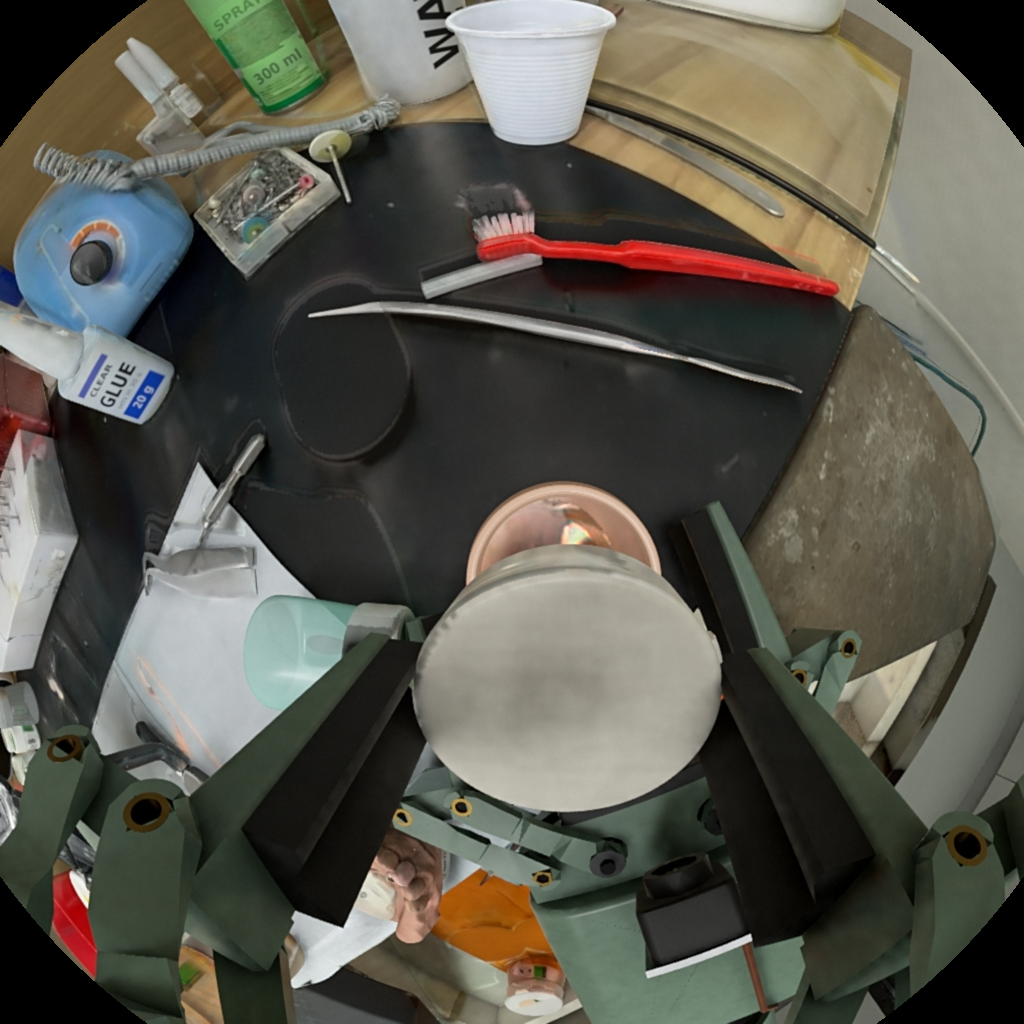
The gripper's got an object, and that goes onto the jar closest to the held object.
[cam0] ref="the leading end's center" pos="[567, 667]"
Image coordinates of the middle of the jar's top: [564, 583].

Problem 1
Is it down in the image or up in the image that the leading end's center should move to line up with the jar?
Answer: Up
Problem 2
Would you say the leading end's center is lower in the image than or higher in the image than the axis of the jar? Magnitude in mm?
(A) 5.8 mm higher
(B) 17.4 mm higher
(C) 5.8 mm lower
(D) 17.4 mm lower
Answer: D
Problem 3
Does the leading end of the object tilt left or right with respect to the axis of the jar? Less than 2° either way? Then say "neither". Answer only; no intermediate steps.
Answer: neither
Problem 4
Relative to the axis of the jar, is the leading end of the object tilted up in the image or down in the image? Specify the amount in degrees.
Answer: Up, 18.8°
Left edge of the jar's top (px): [464, 582]
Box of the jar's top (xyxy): [466, 485, 660, 677]
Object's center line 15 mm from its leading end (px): [567, 710]
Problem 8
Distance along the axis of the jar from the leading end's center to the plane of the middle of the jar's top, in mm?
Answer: Unclear from nearly end-on: probably 12 to 23 mm. A look from the side would settle it.
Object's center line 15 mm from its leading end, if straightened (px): [569, 687]
